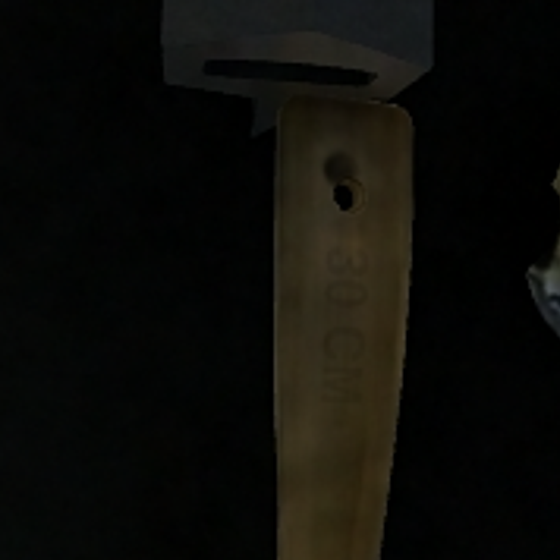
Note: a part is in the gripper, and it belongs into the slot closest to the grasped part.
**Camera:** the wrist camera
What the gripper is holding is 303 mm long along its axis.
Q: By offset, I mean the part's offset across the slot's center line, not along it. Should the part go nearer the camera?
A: Yes
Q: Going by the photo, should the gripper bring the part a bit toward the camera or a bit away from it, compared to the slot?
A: A bit toward the camera, 16 mm.
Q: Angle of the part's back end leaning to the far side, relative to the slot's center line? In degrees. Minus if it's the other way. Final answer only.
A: +1
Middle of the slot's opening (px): (289, 72)
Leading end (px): (344, 100)
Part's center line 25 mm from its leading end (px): (341, 225)
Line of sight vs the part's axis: 77°
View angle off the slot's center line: 74°
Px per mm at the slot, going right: 6.0
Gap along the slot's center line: 1 mm
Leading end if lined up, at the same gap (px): (289, 77)
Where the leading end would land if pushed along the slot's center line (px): (344, 96)
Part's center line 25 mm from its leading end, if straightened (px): (340, 224)
